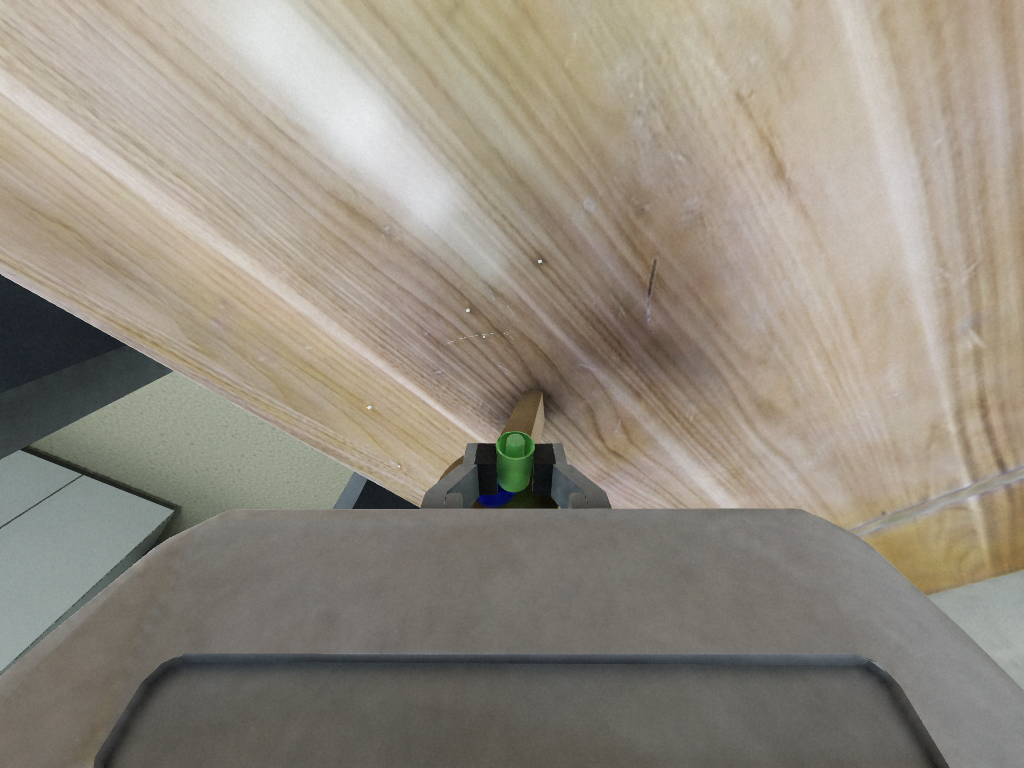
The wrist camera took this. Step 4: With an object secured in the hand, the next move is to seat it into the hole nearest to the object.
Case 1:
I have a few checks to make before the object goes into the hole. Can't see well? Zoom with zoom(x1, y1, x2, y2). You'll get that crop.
zoom(450, 400, 590, 540)
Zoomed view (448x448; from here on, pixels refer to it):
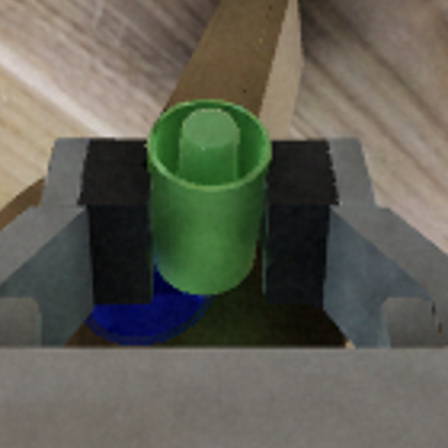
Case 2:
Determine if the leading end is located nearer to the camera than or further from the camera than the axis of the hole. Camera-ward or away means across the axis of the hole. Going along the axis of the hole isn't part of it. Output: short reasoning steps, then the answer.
Leading end at (203, 251), hole at (146, 281)
Gap along the axis ≈ 6.3 mm
Pushed straight in, it lands at (208, 278)
Its miss has a component of 11.9 px nearer to the camera
Scale that way ≈ 5.15 px/mm
Offset = 11.9 / 5.15 = 2.3 mm
=> Nearer
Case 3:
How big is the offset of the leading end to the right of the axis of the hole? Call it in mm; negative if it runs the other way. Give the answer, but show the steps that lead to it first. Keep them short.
Leading end at (203, 251), hole at (146, 281)
Gap along the axis ≈ 6.3 mm
Pushed straight in, it lands at (208, 278)
Its miss has a component of 61.0 px to the right
Scale that way ≈ 6.38 px/mm
Offset = 61.0 / 6.38 = 9.6 mm
=> 9.6
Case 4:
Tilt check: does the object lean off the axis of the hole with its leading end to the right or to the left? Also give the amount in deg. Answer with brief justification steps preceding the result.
Leading end at (203, 251)
20 mm back along its center line: (208, 161)
If it were straight, that would be at (186, 156)
The difference has a component of 20.0 px to the right
At about 7.05 px/mm, that's 20.0 / 7.05 = 2.8 mm
Its rear end leans asin(2.8 / 20) = 8° that way, so its leading end points to the left
=> Left, 8°
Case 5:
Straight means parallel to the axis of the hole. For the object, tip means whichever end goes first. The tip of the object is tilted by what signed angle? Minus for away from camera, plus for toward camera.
-5°
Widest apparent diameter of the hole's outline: 129 px
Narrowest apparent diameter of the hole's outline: 102 px
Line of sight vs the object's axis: 37°
